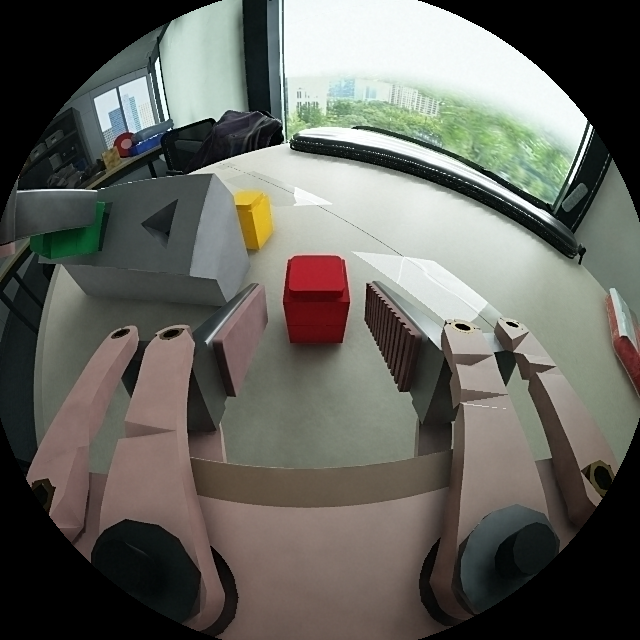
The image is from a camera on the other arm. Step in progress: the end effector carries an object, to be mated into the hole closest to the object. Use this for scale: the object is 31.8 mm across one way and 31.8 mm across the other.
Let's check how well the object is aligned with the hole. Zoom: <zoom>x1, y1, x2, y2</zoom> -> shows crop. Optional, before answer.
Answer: <zoom>70, 170, 170, 270</zoom>
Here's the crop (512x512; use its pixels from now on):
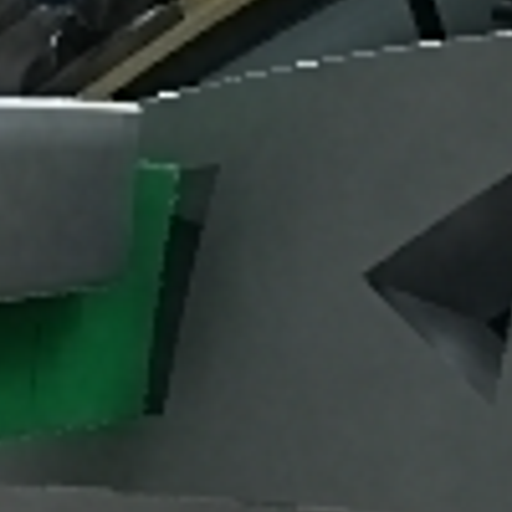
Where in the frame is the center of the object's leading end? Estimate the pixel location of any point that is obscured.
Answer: (98, 284)
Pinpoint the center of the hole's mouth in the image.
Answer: (123, 293)
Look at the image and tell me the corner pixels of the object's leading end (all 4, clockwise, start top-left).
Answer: (65, 162), (181, 166), (143, 420), (33, 390)
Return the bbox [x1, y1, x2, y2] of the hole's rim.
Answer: [46, 163, 220, 416]
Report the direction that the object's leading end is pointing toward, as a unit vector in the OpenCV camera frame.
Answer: [0.00, -0.30, 0.95]
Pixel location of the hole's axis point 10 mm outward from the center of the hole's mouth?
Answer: (71, 280)
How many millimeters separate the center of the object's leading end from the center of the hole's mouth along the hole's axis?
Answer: 4.9 mm
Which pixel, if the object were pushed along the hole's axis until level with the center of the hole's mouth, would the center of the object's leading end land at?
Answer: (123, 291)
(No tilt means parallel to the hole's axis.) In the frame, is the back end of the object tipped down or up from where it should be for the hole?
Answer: down
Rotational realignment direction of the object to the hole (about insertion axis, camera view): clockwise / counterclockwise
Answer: counterclockwise
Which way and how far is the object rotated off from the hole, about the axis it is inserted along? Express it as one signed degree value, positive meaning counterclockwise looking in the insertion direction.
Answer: -7°
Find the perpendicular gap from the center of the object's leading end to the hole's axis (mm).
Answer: 0.4
